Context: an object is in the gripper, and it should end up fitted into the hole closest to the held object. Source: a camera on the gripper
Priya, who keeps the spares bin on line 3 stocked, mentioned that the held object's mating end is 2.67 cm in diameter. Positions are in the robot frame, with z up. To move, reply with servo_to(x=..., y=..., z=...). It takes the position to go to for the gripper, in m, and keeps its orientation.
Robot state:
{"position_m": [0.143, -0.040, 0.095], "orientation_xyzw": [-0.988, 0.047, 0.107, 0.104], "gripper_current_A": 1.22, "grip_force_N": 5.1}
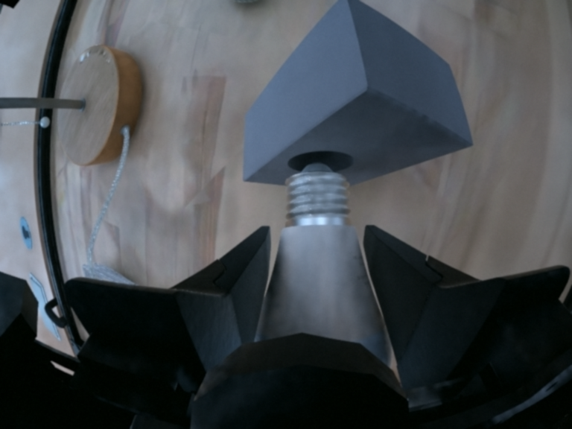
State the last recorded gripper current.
1.22 A
